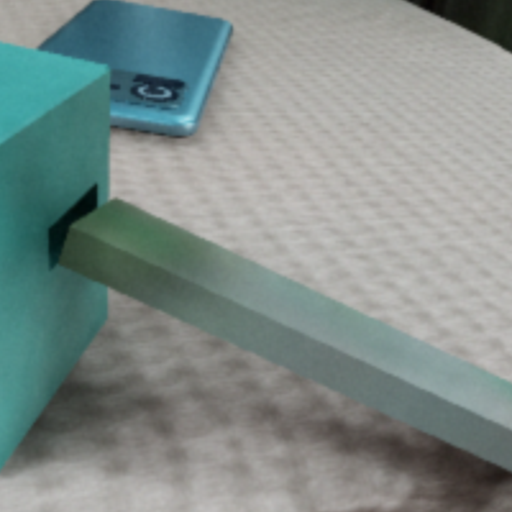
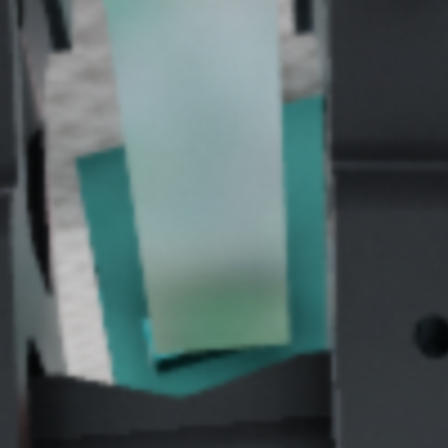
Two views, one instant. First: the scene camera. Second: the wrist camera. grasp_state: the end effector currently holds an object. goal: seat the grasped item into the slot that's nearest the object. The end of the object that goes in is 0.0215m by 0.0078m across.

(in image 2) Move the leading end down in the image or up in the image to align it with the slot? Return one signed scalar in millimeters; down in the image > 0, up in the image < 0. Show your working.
Leading end at [220, 325], slot at [214, 329]
Gap along the axis ≈ 3.0 mm
Pushed straight in, it lands at [221, 329]
Its miss has a component of 0.9 px down in the image
Scale that way ≈ 6.64 px/mm
Offset = 0.9 / 6.64 = 0.1 mm
Final answer: -0.1
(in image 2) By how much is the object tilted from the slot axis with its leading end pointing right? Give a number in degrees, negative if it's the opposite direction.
1
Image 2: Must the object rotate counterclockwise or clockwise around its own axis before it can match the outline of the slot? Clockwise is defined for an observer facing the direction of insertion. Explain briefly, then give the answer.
Across its leading end, its midline runs from [154, 331] to [287, 319]
Matched to the slot, that would run from [155, 342] to [285, 308]
So it's rolled about 10° clockwise
Final answer: Counterclockwise
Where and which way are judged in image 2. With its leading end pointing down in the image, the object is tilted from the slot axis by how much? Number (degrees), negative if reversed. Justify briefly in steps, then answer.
Leading end at [220, 325]
50 mm back along its center line: [204, 147]
If it were straight, that would be at [210, 228]
The difference has a component of 84.5 px up in the image
At about 7.44 px/mm, that's 84.5 / 7.44 = 11.4 mm
Its rear end leans asin(11.4 / 50) = 13° that way, so its leading end points down in the image
Final answer: 13
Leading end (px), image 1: [87, 228]
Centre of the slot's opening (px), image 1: [75, 224]
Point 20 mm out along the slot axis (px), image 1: [177, 247]
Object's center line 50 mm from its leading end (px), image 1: [328, 339]
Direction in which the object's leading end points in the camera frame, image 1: [-0.91, -0.42, -0.07]
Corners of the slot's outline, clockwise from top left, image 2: [142, 319], [273, 283], [287, 338], [152, 376]
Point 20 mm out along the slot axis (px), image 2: [210, 295]
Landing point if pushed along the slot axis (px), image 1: [72, 224]
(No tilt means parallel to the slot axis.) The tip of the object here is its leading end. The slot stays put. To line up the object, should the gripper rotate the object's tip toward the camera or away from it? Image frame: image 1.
Rotate the tip 5° away from the camera.
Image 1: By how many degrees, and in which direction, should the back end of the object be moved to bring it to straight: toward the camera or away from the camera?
5°, toward the camera
